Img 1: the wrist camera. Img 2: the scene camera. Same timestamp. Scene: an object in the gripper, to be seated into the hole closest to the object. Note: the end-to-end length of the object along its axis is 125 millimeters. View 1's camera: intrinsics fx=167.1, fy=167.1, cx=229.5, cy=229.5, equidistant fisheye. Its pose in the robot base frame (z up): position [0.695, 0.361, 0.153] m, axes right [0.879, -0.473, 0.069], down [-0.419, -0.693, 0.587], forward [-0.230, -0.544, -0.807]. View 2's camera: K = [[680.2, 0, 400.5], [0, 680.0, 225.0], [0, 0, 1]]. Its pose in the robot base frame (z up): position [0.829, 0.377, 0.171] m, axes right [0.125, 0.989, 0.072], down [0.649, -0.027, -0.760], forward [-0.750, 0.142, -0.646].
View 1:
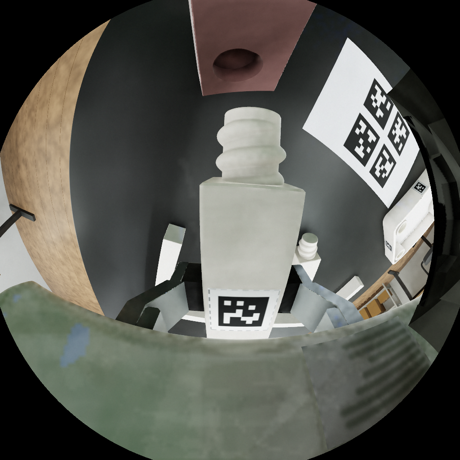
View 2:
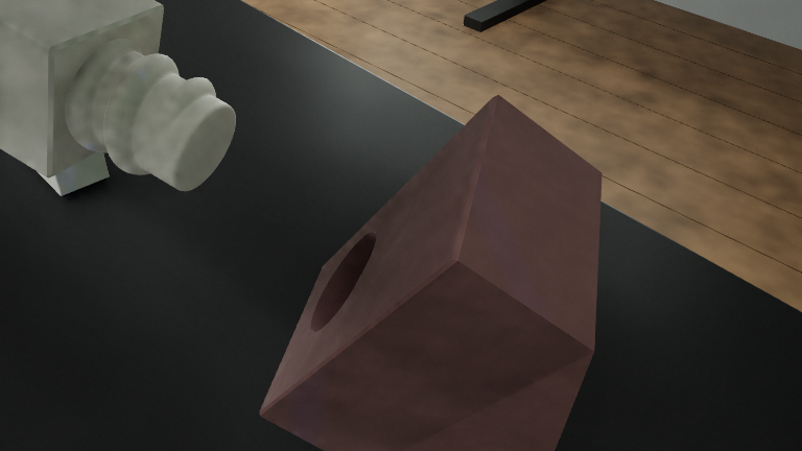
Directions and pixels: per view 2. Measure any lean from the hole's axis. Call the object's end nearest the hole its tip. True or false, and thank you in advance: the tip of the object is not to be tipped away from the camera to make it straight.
False
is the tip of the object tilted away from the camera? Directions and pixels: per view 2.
no
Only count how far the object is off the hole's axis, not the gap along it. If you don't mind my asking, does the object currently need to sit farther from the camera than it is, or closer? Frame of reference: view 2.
farther
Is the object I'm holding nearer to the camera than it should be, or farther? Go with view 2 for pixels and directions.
It's nearer than it should be.
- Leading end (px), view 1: (252, 115)
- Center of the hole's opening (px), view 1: (238, 65)
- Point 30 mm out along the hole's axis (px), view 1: (253, 106)
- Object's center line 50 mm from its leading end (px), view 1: (245, 242)
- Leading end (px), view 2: (207, 149)
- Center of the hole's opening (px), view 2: (343, 280)
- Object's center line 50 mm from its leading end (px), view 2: (13, 35)
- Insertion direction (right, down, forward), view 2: [0.81, 0.54, 0.25]
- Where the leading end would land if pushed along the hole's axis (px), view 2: (365, 251)
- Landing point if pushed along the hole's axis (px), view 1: (231, 55)
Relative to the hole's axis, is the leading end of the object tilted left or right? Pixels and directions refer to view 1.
Right
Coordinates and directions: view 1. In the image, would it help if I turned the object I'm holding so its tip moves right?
No
